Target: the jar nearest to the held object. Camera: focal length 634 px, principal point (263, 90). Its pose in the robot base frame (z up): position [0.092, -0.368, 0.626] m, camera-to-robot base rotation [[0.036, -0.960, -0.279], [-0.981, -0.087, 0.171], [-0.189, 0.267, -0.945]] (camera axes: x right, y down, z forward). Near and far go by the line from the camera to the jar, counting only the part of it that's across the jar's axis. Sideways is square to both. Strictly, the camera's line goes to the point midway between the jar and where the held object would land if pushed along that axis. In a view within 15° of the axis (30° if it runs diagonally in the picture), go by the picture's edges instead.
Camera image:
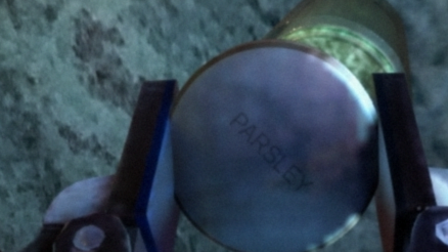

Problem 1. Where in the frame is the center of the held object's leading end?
(274, 141)
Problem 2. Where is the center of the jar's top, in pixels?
(319, 112)
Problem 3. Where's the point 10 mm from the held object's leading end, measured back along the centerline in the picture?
(272, 150)
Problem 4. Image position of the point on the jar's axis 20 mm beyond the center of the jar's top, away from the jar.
(309, 141)
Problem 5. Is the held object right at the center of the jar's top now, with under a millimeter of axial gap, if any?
no
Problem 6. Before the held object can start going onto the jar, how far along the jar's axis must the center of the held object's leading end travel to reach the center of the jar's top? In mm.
13.1 mm
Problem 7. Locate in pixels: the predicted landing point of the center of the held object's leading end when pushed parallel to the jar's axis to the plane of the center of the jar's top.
(283, 122)
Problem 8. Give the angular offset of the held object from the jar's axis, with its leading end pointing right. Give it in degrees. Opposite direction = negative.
-3.7
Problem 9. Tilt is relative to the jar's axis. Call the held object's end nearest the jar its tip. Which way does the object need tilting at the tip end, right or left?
Right
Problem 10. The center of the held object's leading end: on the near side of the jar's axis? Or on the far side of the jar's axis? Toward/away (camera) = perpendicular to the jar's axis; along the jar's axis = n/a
far side
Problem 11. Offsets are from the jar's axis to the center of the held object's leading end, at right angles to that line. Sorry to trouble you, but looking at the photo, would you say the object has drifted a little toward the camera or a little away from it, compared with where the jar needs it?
away
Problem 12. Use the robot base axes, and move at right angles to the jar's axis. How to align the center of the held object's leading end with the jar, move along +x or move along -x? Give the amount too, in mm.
3.2 mm +x
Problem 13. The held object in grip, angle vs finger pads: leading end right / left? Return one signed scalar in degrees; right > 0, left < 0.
0.1
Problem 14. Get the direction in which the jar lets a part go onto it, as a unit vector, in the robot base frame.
[0.00, 0.00, -1.00]
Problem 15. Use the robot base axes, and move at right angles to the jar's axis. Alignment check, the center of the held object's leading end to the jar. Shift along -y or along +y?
-y
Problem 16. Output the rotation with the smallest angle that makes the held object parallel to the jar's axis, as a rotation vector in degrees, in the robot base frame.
[-7, -10, 0]
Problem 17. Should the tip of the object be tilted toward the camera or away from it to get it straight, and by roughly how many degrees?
Toward the camera, 11.7°
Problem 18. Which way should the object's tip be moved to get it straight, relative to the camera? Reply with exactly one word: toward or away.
toward
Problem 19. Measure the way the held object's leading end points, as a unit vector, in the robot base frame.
[-0.17, 0.13, -0.98]
